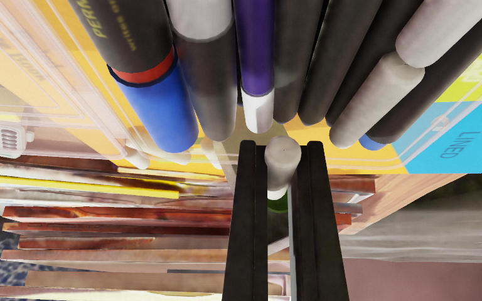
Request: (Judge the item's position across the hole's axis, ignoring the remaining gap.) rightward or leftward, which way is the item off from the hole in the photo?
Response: leftward
